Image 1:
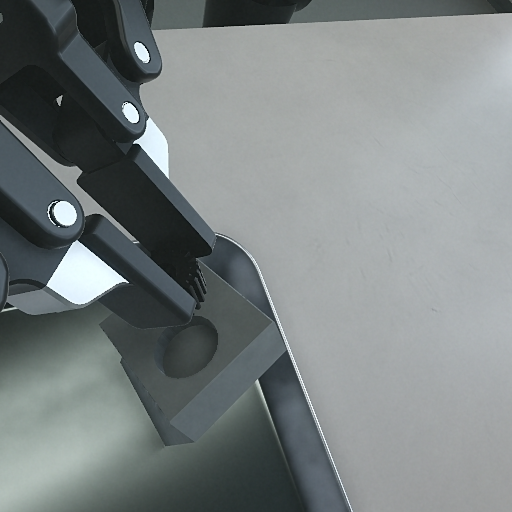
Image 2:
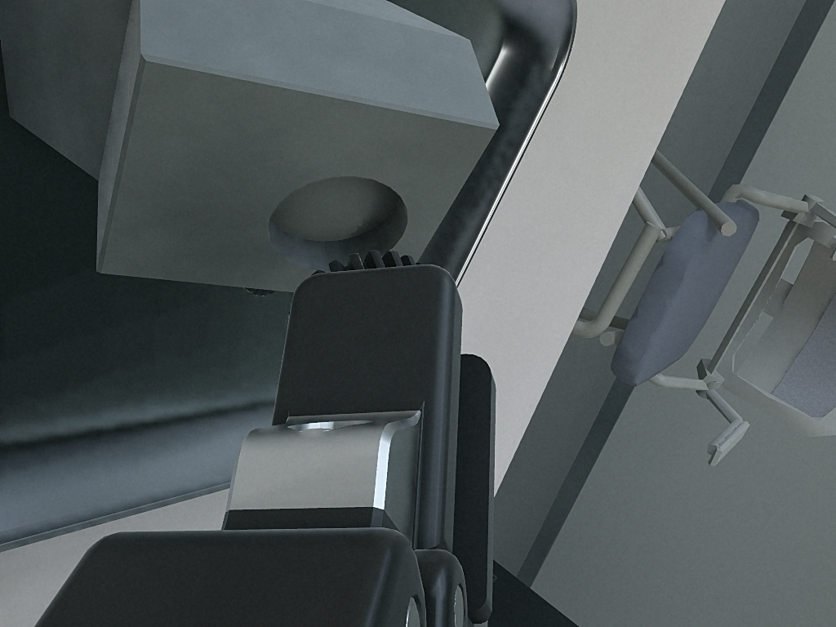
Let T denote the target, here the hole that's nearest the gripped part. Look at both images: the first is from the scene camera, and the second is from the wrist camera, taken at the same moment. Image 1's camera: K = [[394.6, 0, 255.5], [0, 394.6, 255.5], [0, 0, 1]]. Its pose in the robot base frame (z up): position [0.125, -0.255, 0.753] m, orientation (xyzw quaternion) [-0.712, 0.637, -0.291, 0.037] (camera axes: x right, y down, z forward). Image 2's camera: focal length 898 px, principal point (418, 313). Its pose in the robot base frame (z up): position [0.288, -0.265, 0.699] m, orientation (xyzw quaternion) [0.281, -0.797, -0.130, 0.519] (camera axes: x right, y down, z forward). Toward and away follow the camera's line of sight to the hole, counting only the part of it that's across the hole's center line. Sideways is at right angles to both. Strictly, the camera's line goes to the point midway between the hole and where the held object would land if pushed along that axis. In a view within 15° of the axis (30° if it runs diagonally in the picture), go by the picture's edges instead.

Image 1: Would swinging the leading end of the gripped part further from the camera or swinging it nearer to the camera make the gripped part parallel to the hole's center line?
nearer

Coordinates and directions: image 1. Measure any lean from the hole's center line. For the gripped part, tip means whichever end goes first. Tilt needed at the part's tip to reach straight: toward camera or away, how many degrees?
Toward, 6°

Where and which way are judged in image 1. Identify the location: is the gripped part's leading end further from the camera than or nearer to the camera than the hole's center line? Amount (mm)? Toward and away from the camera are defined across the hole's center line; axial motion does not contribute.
2.6 mm further

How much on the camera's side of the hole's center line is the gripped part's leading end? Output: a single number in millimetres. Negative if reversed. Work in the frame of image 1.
-2.6

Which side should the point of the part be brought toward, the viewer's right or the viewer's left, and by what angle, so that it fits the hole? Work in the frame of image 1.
The viewer's right, 5°

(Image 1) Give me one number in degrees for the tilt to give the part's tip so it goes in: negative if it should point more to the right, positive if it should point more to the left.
-5°
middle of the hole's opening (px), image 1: (185, 345)
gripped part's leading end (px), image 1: (173, 295)
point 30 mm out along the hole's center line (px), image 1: (146, 298)
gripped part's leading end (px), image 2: (359, 299)
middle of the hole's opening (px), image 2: (338, 226)
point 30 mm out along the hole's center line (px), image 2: (365, 376)
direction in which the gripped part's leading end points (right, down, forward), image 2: [-0.31, -0.75, 0.58]
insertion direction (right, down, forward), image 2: [-0.18, -0.80, 0.57]
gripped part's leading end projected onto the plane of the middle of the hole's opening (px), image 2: (340, 196)
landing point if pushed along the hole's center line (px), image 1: (197, 328)

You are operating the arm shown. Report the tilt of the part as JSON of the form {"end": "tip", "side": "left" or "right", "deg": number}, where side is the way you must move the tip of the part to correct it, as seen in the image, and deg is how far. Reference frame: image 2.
{"end": "tip", "side": "right", "deg": 7}

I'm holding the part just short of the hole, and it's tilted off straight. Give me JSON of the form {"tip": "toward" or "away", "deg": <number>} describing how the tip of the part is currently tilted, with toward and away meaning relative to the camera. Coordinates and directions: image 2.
{"tip": "away", "deg": 2}

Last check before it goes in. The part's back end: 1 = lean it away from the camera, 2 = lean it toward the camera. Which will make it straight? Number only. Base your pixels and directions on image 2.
1
